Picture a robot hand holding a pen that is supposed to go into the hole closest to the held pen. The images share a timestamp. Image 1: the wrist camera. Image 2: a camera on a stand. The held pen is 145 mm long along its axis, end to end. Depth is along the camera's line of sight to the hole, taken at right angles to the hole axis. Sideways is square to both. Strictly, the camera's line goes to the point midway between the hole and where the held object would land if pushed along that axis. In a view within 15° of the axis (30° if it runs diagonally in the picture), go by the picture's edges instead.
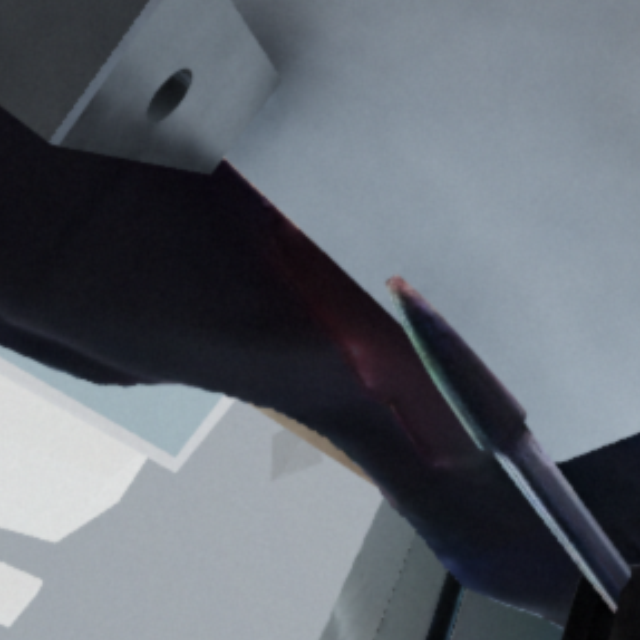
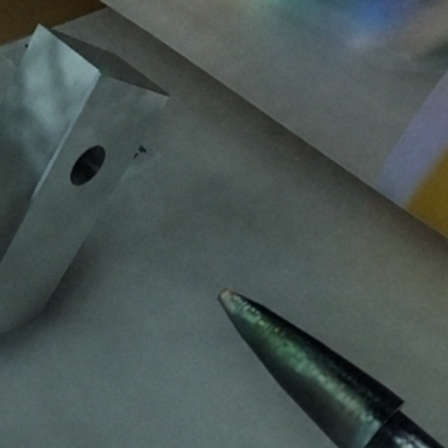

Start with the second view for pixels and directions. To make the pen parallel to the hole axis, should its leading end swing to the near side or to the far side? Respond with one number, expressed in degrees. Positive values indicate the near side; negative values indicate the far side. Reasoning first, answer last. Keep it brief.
If it were straight, the pen would be seen about 79° from end-on
It's seen about 66° from end-on
Its back end leans 79 - 66 = 13° to the near side, so its leading end points to the far side
So: +13

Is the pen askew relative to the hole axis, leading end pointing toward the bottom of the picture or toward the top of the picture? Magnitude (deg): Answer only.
Down, 1 degree

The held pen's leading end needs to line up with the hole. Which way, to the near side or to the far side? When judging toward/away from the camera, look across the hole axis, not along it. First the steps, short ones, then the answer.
The second view: leading end at (222, 294), hole at (88, 166)
The first view: leading end at (390, 277), hole at (169, 96)
Let g be the gap along the axis, d the offset away from the second view's camera, and s the offset downward in the second view
s ≈ 1.2 mm
In the second view it looks 28.8 mm out along the axis: 0.86 g + 0.51 d = 28.8
In the first view it looks -1.1 mm across the axis (down is positive): -0.95 d + 0.3 s = -1.1
Solving: g = 32.6 mm, d = 1.5 mm
So: Near side
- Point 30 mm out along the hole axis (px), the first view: (372, 272)
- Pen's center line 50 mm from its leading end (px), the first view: (571, 517)
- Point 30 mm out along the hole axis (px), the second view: (214, 276)
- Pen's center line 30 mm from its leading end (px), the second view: (387, 435)
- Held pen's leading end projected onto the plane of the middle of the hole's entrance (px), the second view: (86, 174)
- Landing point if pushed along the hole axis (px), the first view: (179, 92)

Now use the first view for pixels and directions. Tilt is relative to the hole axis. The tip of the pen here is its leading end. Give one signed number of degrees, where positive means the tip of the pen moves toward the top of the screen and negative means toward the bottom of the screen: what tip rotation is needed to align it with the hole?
-12

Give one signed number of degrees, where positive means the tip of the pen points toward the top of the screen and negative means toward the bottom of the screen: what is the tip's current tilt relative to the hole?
12
